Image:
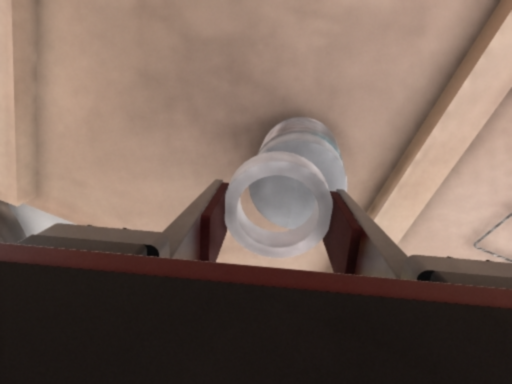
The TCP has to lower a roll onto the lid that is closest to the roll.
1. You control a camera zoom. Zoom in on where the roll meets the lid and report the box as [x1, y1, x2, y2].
[200, 70, 430, 300]
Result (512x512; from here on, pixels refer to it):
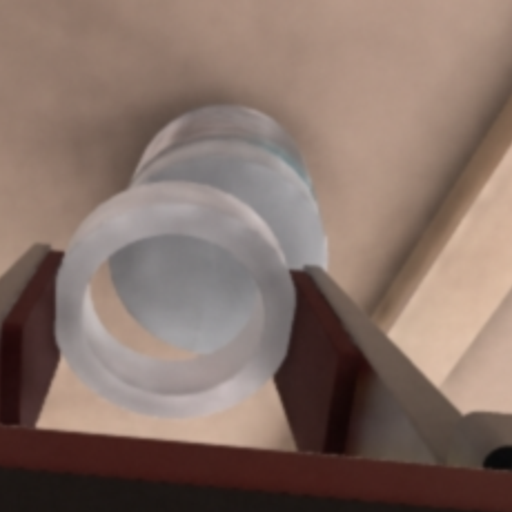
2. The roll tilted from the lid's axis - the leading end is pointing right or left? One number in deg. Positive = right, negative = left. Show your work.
Leading end at (172, 288)
10 mm back along its center line: (172, 311)
If it were straight, that would be at (168, 311)
The difference has a component of 4.2 px right
At about 5.35 px/mm, that's 4.2 / 5.35 = 0.8 mm
Its back end leans asin(0.8 / 10) = 5° that way, so its leading end points left
Answer: -5
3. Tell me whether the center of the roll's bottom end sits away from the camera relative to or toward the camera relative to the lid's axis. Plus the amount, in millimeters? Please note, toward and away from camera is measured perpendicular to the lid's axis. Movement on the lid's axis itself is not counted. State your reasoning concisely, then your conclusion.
Leading end at (172, 288), lid at (214, 263)
Gap along the axis ≈ 17.6 mm
Pushed straight on, it lands at (179, 253)
Its miss has a component of 4.9 px toward the camera
Scale that way ≈ 4.1 px/mm
Offset = 4.9 / 4.1 = 1.2 mm
Answer: toward, 1.2 mm
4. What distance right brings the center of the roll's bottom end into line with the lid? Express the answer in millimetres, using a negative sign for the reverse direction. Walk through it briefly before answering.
Leading end at (172, 288), lid at (214, 263)
Gap along the axis ≈ 17.6 mm
Pushed straight on, it lands at (179, 253)
Its miss has a component of 36.0 px left
Scale that way ≈ 4.51 px/mm
Offset = 36.0 / 4.51 = 8.0 mm
Answer: 8.0
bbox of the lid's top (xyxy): [107, 156, 328, 357]
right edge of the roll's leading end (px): (285, 300)
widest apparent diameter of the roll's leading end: 225 px
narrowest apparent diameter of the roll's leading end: 201 px
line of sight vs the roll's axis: 27°
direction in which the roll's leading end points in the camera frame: [0.07, -0.43, 0.90]
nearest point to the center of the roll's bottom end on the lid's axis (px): (211, 299)
